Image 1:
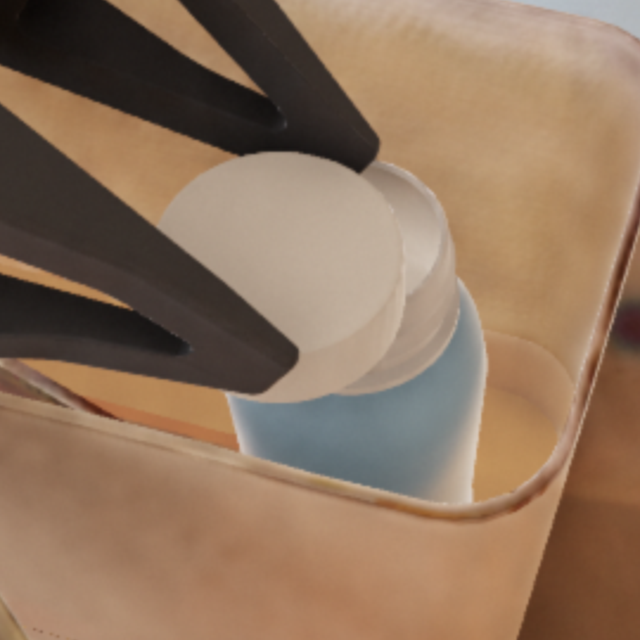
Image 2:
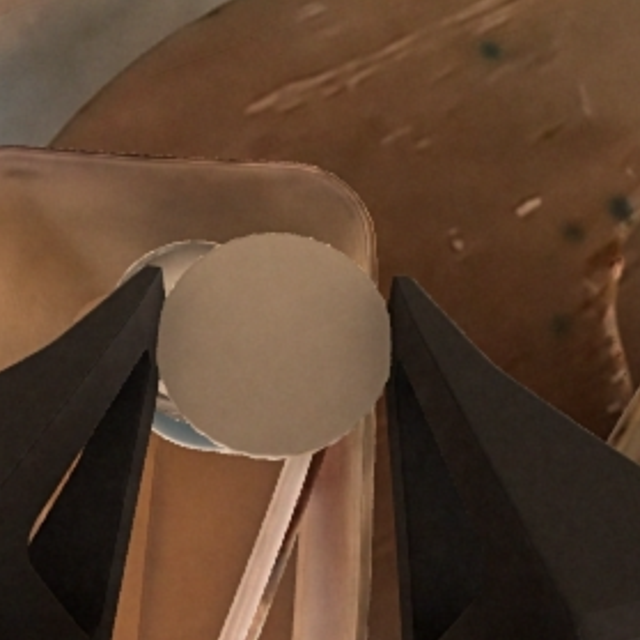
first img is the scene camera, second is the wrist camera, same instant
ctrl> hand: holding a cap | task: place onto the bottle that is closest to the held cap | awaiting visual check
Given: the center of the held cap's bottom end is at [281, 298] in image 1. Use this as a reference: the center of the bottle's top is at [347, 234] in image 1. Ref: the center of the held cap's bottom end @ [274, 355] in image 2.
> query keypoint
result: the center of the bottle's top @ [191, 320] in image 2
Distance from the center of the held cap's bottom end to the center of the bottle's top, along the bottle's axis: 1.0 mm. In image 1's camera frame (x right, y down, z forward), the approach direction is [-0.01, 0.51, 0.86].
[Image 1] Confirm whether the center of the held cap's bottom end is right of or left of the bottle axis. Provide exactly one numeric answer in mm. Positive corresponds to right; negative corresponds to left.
-11.8
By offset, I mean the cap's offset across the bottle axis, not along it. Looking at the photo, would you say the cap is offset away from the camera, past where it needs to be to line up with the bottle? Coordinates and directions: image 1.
No
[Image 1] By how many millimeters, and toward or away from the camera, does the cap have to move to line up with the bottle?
12.9 mm away from the camera.
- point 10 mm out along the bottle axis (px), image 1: [344, 198]
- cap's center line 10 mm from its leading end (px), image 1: [278, 263]
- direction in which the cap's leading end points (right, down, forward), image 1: [-0.02, 0.50, 0.87]
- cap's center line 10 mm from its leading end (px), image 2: [274, 344]
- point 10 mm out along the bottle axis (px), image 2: [184, 307]
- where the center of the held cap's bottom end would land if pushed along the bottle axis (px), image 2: [274, 355]
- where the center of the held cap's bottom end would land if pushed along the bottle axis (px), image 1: [282, 301]
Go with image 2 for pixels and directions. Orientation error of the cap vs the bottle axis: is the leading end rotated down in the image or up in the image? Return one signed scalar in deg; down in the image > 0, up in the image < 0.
+1
